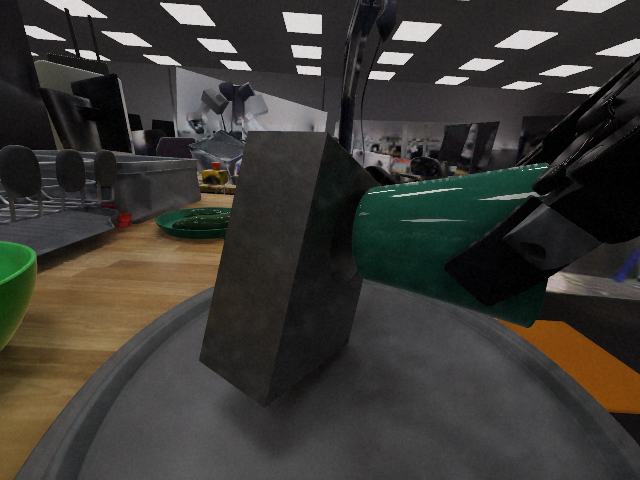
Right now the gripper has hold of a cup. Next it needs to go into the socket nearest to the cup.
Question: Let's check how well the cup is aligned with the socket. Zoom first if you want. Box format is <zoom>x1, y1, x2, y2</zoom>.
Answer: <zoom>310, 110, 500, 300</zoom>
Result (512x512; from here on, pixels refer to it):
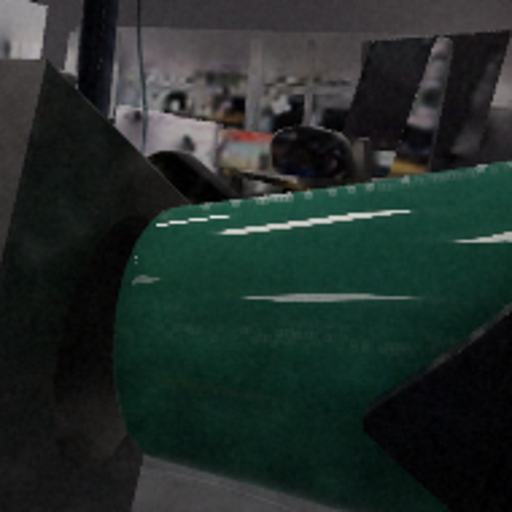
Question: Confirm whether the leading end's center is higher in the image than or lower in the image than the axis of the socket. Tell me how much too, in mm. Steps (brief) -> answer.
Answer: Leading end at (158, 330), socket at (117, 346)
Gap along the axis ≈ 11.0 mm
Pushed straight in, it lands at (116, 321)
Its miss has a component of 24.7 px up in the image
Scale that way ≈ 4.01 px/mm
Offset = 24.7 / 4.01 = 6.2 mm
Final answer: 6.2 mm higher
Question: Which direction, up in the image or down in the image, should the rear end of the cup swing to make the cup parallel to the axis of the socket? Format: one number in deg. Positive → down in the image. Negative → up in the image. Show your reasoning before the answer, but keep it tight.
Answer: Leading end at (158, 330)
50 mm back along its center line: (395, 352)
If it were straight, that would be at (390, 380)
The difference has a component of 27.6 px up in the image
At about 4.99 px/mm, that's 27.6 / 4.99 = 5.5 mm
Its rear end leans asin(5.5 / 50) = 6° that way, so its leading end points down in the image
Final answer: 6
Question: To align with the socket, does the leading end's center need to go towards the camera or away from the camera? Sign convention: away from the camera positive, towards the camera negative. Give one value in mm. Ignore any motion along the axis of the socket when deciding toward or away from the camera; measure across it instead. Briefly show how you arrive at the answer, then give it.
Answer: Leading end at (158, 330), socket at (117, 346)
Gap along the axis ≈ 11.0 mm
Pushed straight in, it lands at (116, 321)
Its miss has a component of 6.2 px towards the camera
Scale that way ≈ 1.47 px/mm
Offset = 6.2 / 1.47 = 4.2 mm
Final answer: 4.2
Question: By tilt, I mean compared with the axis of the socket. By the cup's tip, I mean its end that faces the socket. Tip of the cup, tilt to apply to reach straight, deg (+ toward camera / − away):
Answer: 4°
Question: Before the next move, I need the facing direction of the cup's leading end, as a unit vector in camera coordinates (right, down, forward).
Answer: [-0.84, -0.10, 0.54]
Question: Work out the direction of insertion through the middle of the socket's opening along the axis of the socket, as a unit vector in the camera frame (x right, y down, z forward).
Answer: [-0.85, -0.22, 0.48]
